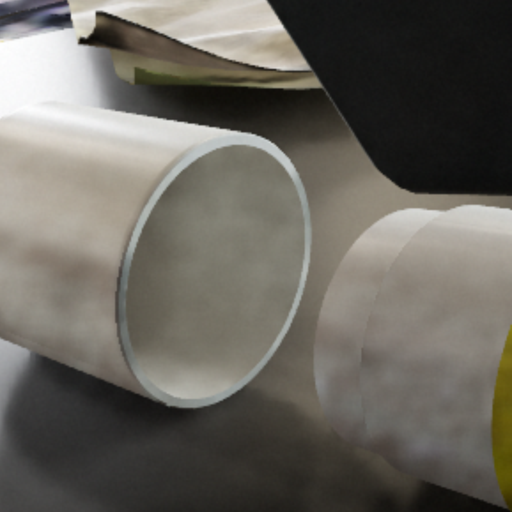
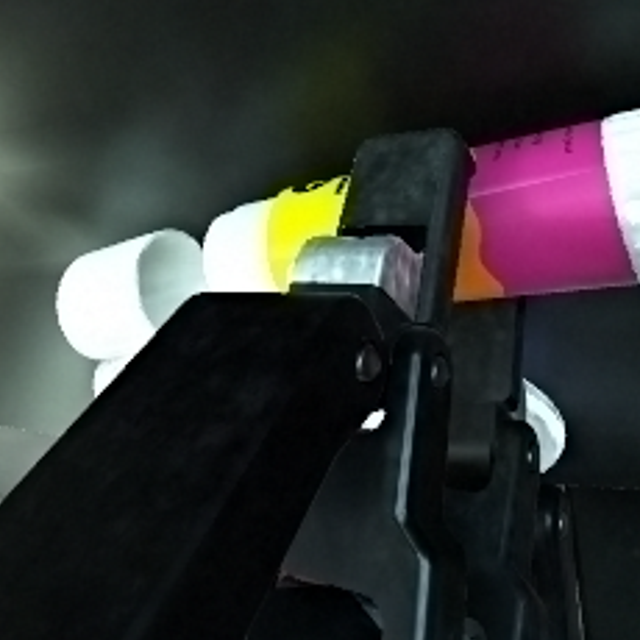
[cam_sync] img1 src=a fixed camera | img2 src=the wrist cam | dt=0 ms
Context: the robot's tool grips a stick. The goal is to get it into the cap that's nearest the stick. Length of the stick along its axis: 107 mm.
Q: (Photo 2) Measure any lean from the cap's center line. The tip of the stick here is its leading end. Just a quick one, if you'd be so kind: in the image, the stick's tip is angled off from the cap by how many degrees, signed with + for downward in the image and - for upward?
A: -4°

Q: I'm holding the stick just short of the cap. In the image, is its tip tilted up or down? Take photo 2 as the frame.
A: Up

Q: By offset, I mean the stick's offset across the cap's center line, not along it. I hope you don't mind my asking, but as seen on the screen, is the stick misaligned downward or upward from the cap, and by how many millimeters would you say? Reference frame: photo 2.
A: Upward, 3 mm

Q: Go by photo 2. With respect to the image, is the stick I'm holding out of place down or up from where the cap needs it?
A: up
